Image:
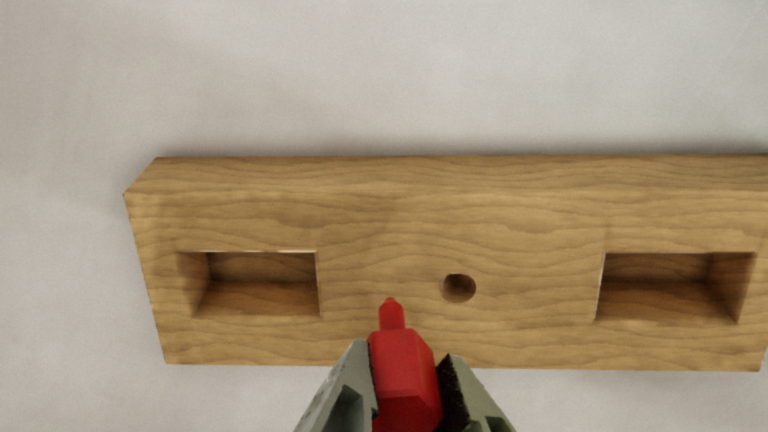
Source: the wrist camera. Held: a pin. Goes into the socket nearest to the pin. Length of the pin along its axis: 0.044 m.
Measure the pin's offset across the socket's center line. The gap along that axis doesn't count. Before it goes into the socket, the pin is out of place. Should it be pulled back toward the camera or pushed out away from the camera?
Pushed out
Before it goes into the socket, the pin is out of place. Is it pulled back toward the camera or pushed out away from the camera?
Pulled back
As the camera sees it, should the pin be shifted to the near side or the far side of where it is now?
the far side
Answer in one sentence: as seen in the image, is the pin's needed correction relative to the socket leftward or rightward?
Its needed correction is rightward.
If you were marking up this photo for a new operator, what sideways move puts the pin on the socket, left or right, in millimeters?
Right, 19.1 mm
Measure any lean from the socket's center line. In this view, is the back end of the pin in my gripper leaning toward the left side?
No
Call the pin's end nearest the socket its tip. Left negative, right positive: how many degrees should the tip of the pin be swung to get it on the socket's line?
5°
